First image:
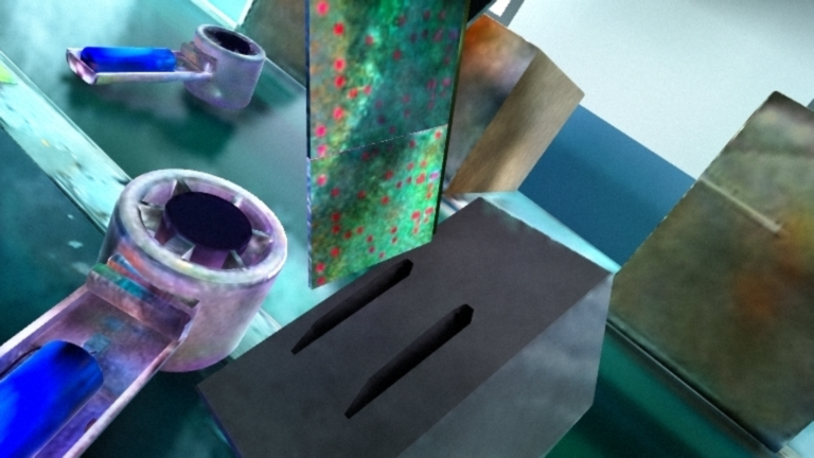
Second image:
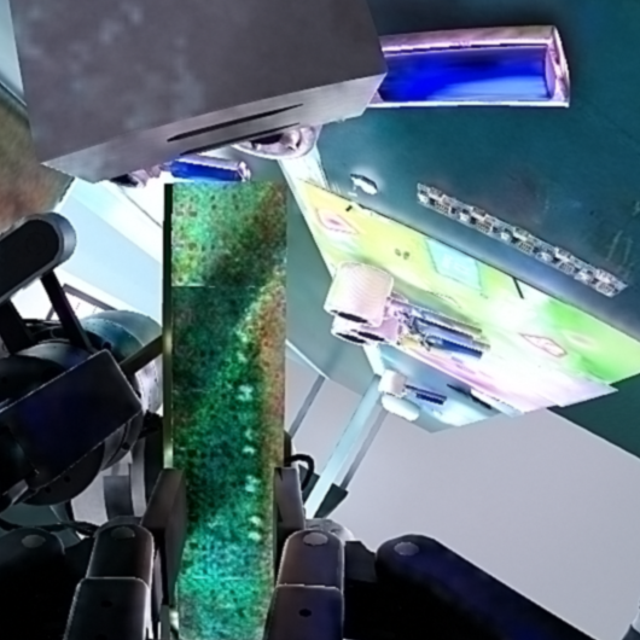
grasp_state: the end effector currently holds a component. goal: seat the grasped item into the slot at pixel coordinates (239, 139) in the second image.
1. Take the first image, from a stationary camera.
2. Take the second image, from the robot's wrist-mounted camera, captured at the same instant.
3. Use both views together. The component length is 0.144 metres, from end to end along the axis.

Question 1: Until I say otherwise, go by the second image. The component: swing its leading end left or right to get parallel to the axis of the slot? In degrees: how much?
14° left
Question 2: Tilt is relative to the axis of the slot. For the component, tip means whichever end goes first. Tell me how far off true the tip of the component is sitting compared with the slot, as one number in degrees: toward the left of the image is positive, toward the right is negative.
-14°
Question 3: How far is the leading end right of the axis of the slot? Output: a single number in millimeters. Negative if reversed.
-6.8
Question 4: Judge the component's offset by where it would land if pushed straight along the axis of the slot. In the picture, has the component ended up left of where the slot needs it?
Yes
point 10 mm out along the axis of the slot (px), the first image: (344, 271)
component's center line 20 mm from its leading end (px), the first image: (382, 174)
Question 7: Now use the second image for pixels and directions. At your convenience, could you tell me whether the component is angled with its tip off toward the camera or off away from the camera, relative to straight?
Away
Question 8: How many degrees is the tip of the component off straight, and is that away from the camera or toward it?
3°, away from the camera
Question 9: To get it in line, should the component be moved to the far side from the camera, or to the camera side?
To the far side from the camera, 2.6 mm.
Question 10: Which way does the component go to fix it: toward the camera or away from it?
Away from the camera, 2.6 mm.
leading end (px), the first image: (376, 257)
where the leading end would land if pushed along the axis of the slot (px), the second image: (215, 143)
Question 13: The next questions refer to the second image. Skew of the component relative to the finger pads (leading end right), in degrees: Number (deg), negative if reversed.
0
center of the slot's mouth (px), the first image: (353, 302)
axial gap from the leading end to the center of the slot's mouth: 11.4 mm
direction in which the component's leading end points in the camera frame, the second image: [0.01, -1.00, -0.05]
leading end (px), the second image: (224, 182)
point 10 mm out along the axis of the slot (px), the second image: (247, 173)
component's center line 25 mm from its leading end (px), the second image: (223, 273)
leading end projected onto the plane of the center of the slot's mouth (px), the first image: (384, 292)
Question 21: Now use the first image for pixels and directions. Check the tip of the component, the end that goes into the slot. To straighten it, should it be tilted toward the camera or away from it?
Away from it
